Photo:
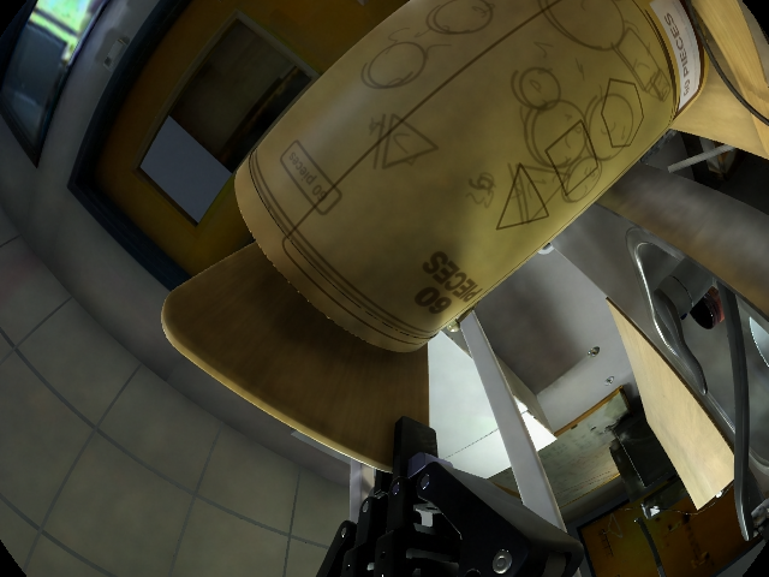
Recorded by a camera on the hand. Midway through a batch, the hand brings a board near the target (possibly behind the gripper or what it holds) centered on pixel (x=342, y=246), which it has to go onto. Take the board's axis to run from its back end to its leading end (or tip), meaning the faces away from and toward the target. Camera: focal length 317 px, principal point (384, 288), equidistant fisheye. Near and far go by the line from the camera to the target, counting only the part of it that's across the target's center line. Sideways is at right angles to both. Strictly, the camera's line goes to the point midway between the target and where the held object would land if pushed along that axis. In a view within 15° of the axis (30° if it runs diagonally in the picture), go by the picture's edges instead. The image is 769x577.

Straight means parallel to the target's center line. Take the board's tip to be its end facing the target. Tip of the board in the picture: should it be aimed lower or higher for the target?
lower

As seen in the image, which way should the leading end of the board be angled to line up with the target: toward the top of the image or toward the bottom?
bottom

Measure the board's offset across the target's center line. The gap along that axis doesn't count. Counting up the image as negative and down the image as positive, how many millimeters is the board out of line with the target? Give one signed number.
+25.2 mm

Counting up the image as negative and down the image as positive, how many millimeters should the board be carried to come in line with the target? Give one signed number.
-25.2 mm
